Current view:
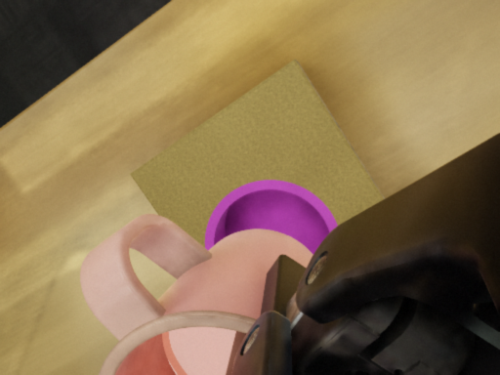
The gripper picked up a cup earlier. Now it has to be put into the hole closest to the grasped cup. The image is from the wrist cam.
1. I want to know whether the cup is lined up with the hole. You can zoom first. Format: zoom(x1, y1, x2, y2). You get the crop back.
zoom(150, 65, 460, 375)
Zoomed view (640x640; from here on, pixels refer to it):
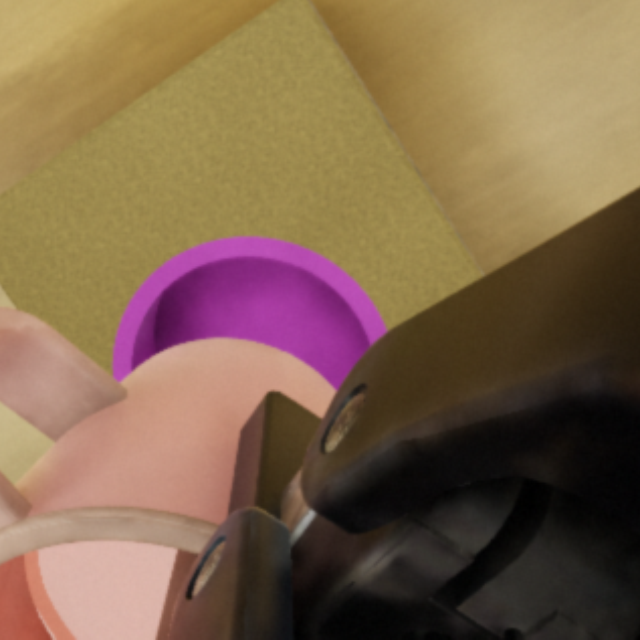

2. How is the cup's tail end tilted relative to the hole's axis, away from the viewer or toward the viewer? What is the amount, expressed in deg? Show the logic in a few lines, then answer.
Leading end at (232, 456)
20 mm back along its center line: (213, 520)
If it were straight, that would be at (216, 510)
The difference has a component of 11.3 px away from the viewer
At about 5.68 px/mm, that's 11.3 / 5.68 = 2.0 mm
Its tail end leans asin(2.0 / 20) = 6° that way, so its leading end points toward the viewer
So: Away, 6 degrees

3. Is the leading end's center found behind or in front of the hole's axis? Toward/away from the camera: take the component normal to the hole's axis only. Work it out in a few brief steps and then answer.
Leading end at (232, 456), hole at (250, 375)
Gap along the axis ≈ 55.5 mm
Pushed straight in, it lands at (261, 355)
Its miss has a component of 22.3 px toward the viewer
Scale that way ≈ 3.99 px/mm
Offset = 22.3 / 3.99 = 5.6 mm
So: In front

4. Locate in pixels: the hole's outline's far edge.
(219, 482)

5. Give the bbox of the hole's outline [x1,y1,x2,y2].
[132, 256, 374, 488]

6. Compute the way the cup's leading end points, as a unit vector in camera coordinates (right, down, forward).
[0.18, -0.31, 0.93]

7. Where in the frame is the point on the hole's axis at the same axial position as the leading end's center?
(218, 481)

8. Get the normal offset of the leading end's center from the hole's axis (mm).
5.7 mm
